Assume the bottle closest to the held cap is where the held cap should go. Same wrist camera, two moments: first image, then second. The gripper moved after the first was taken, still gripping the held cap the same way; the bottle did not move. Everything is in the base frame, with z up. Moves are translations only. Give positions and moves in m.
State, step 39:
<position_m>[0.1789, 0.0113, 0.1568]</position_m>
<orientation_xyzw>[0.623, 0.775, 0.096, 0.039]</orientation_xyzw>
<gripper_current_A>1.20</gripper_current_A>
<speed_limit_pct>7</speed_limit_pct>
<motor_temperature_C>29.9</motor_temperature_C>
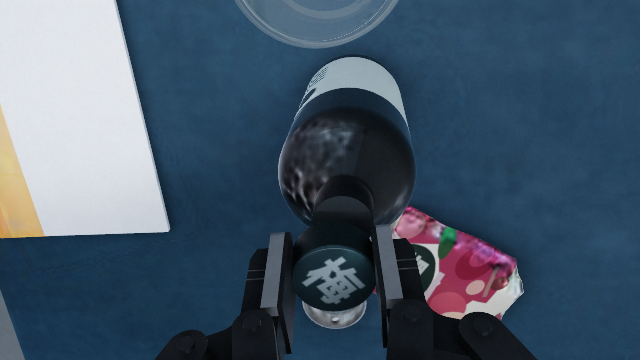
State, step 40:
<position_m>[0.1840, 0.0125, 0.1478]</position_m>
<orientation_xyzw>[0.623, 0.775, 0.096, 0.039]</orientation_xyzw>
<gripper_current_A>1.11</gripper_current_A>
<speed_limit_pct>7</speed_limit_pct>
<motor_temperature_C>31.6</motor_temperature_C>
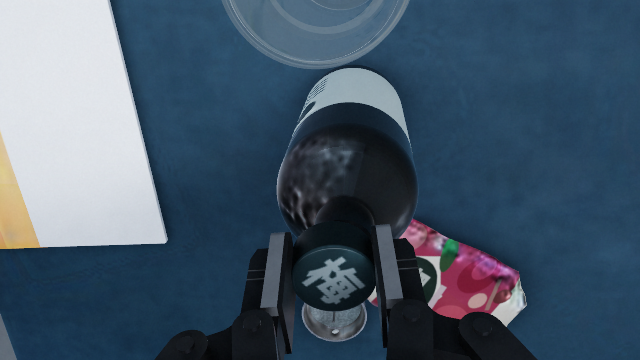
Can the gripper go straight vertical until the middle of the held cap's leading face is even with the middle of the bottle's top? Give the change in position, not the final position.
[0.0000, 0.0000, -0.0040]
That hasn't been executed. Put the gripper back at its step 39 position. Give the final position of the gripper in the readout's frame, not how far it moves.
[0.1789, 0.0113, 0.1568]
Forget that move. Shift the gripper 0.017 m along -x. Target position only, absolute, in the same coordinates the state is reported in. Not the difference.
[0.1670, 0.0125, 0.1478]
